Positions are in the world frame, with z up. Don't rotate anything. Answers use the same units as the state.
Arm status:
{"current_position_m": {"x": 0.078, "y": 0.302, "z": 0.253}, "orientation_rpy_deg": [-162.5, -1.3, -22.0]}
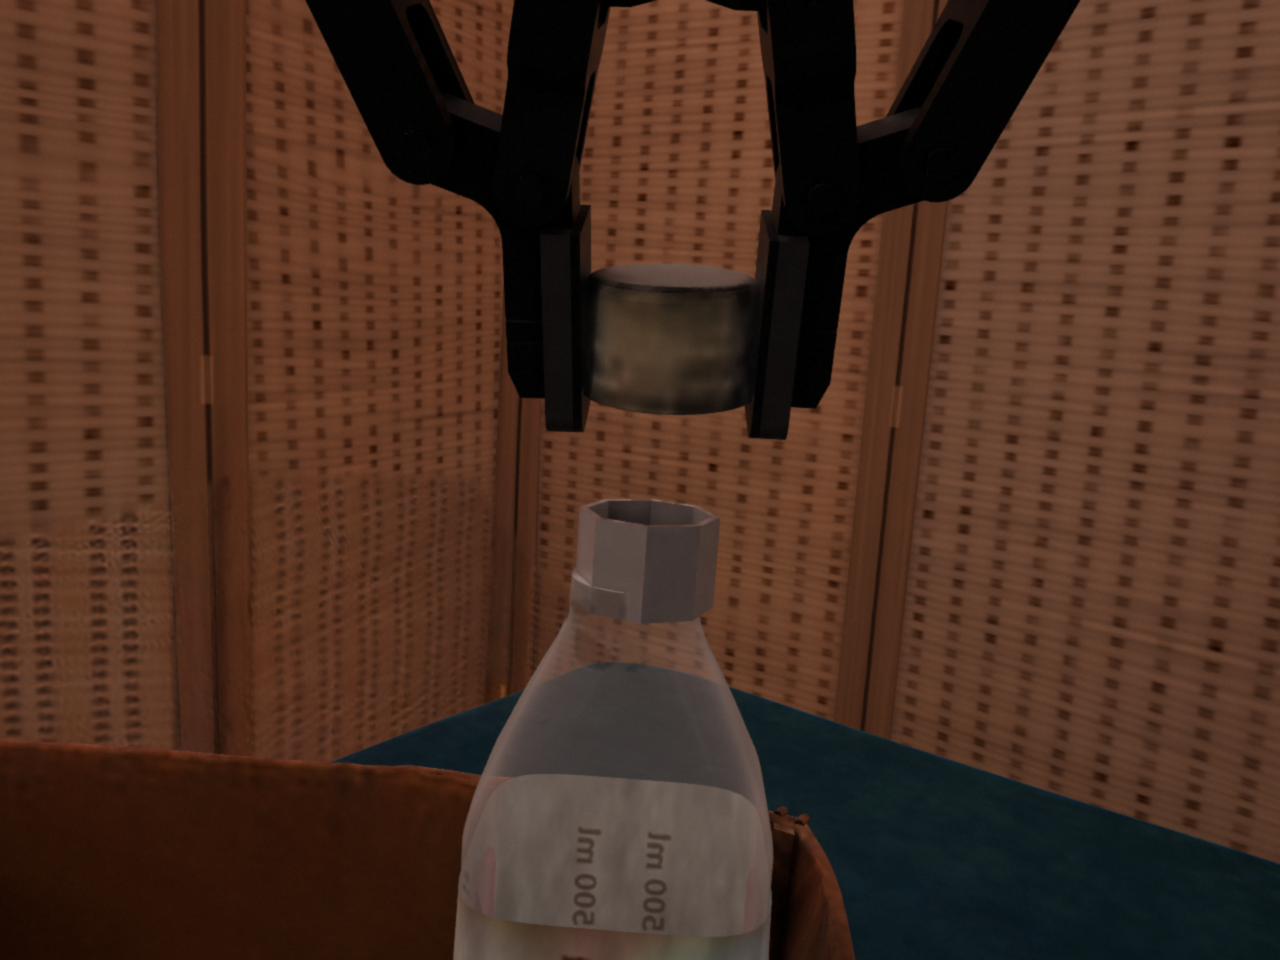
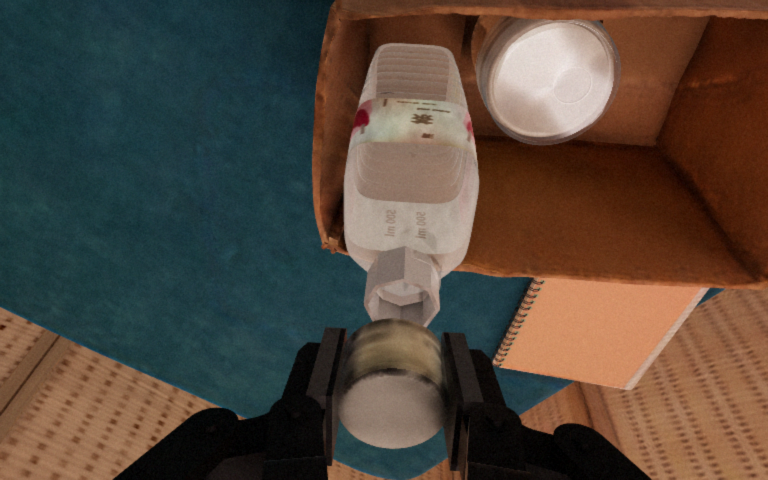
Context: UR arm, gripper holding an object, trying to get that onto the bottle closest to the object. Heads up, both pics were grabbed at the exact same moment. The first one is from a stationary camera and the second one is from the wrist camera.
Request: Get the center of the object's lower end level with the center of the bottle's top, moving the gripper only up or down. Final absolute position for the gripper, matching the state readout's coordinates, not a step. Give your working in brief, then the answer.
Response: Now at {"x": 0.078, "y": 0.302, "z": 0.253}
Move by {"x": 0.000, "y": 0.000, "z": -0.023}
x: 0.078 + 0.000 = 0.078
y: 0.302 + 0.000 = 0.302
z: 0.253 - 0.023 = 0.230
Final answer: {"x": 0.078, "y": 0.302, "z": 0.230}
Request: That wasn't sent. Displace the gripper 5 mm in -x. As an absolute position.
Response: {"x": 0.073, "y": 0.302, "z": 0.253}
